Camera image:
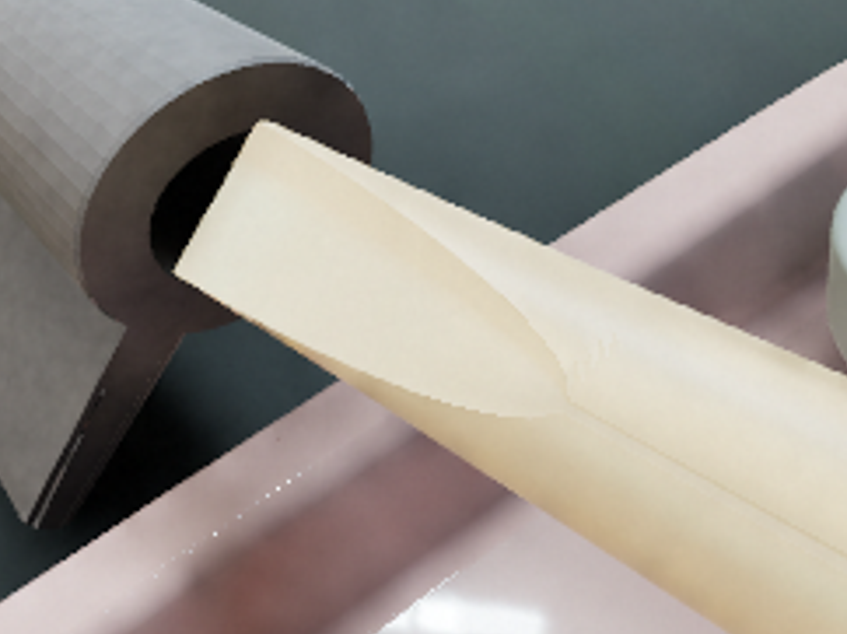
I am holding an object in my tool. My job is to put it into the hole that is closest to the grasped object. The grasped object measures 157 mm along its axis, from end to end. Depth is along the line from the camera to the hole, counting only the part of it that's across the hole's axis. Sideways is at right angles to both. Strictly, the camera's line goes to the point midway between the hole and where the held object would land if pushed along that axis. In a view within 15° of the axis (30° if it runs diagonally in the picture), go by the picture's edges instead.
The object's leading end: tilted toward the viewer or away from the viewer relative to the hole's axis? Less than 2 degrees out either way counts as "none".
toward
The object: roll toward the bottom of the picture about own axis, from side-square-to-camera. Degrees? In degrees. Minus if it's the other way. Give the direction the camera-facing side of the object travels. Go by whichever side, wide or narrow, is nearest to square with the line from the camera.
+8
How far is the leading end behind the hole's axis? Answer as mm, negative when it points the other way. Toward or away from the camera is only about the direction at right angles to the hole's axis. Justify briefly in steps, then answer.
Leading end at (225, 201), hole at (226, 209)
Gap along the axis ≈ 3.3 mm
Pushed straight in, it lands at (198, 180)
Its miss has a component of 40.1 px toward the viewer
Scale that way ≈ 9.25 px/mm
Offset = 40.1 / 9.25 = 4.3 mm
So: -4.3
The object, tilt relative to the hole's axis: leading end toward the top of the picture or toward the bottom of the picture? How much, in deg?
8 degrees down
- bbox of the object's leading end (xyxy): [166, 116, 286, 279]
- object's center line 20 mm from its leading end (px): (495, 348)
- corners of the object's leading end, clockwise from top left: (253, 116), (286, 128), (199, 279), (166, 272)
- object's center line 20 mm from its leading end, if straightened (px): (445, 373)
